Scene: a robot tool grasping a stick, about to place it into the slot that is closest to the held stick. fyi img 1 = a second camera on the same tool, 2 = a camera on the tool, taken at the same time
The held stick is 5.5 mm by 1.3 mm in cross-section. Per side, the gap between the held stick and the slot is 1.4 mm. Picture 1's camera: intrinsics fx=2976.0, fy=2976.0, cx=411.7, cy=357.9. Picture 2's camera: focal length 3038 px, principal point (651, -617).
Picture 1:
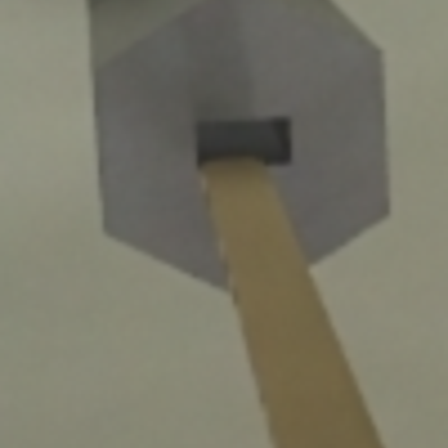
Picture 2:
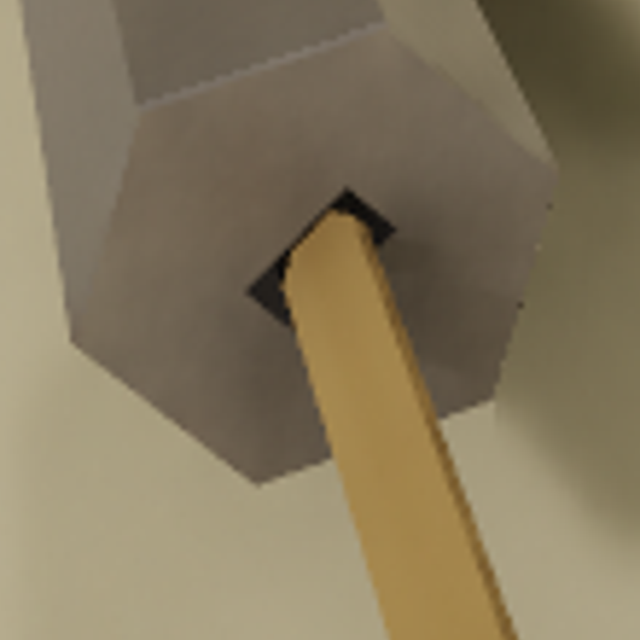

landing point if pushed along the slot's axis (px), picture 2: (315, 226)
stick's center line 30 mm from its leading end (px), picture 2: (417, 534)
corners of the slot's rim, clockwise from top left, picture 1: (194, 122), (289, 117), (291, 163), (197, 169)
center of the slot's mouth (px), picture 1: (243, 143)
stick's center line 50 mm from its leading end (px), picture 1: (265, 266)
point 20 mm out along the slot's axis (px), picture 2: (381, 448)
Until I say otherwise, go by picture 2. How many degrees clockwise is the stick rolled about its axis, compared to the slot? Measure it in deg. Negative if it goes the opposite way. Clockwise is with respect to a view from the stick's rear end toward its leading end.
0
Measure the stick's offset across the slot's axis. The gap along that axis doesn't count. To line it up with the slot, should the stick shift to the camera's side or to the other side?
the other side
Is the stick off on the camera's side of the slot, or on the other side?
the camera's side
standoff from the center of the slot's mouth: 1 mm
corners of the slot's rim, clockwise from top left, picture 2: (347, 187), (397, 229), (295, 333), (244, 292)
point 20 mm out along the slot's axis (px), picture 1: (258, 176)
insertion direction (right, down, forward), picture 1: [-0.11, -0.20, 0.97]
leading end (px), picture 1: (231, 166)
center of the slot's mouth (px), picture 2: (321, 260)
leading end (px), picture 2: (318, 238)
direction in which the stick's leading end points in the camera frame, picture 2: [-0.26, -0.20, 0.94]
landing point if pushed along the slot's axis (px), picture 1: (230, 164)
